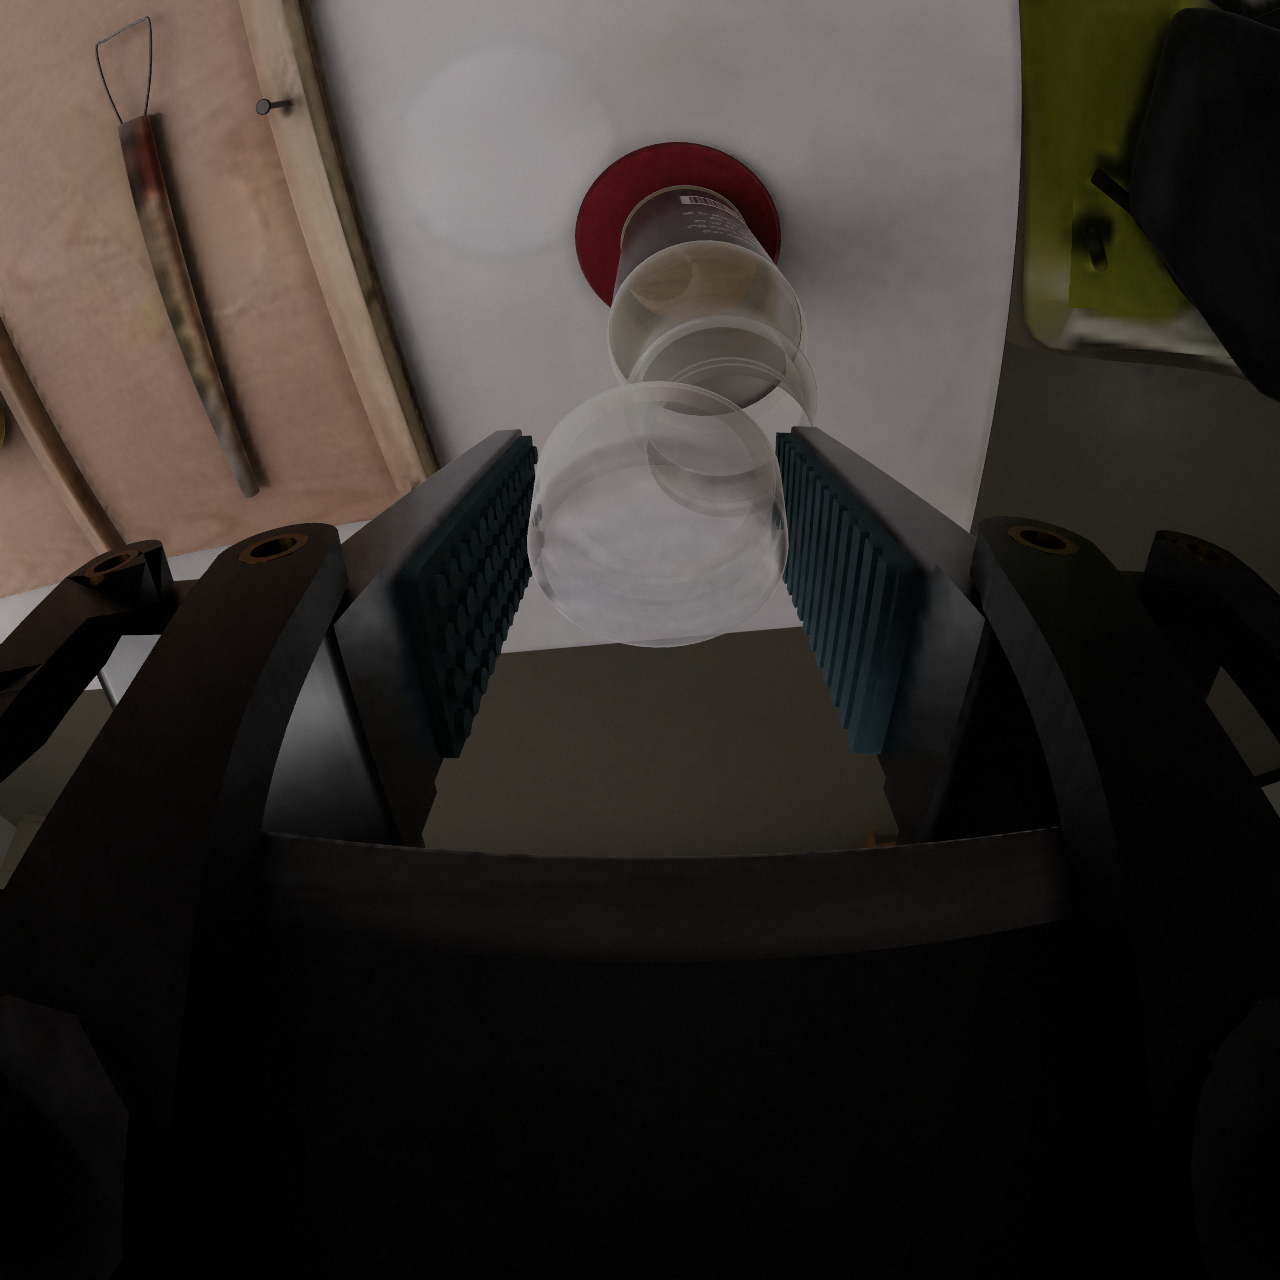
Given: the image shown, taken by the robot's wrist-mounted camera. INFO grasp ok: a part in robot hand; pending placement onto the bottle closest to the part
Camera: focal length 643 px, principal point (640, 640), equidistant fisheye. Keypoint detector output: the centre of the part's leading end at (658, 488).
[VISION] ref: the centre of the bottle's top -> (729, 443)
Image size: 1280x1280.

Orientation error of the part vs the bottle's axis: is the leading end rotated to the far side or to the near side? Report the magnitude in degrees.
0°
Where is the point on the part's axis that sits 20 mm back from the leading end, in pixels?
(657, 562)
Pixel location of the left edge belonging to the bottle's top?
(643, 451)
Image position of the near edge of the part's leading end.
(640, 378)
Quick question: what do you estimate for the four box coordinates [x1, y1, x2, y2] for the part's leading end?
[536, 377, 779, 578]
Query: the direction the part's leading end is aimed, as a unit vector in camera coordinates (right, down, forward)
[0.03, -0.74, 0.67]
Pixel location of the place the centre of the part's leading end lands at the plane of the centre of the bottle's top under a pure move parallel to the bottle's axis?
(657, 442)
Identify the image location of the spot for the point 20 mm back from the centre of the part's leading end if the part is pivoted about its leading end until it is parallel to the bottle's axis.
(659, 563)
